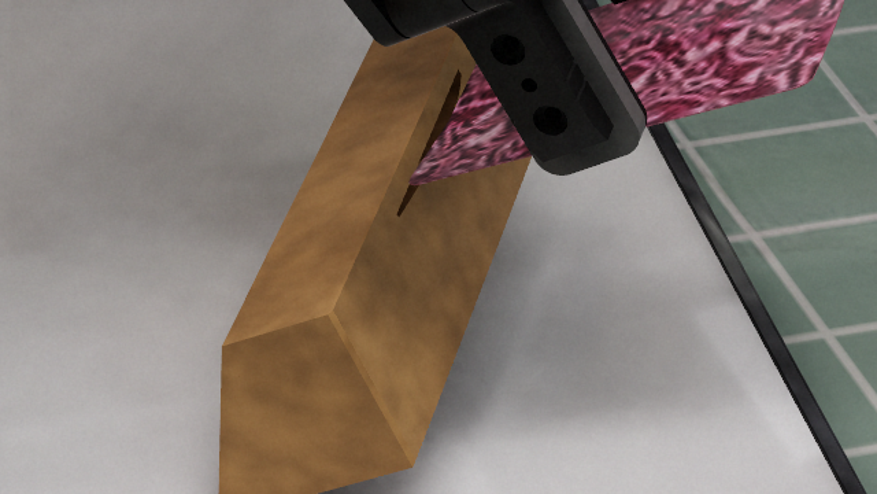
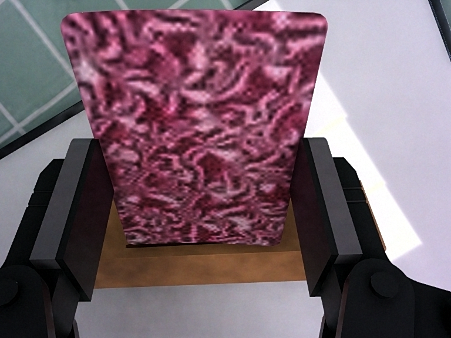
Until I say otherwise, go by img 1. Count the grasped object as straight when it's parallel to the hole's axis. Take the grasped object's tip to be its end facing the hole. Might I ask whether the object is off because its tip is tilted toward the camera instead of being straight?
No

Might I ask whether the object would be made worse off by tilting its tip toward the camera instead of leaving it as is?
No

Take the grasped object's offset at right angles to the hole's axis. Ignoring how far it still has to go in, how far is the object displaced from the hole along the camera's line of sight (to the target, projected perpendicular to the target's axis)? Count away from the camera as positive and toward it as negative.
-6 mm

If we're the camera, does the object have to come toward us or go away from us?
away from us

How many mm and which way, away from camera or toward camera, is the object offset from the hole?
6 mm toward the camera.

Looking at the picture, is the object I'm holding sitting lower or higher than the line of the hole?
higher

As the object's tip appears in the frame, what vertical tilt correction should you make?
Tip tilted down
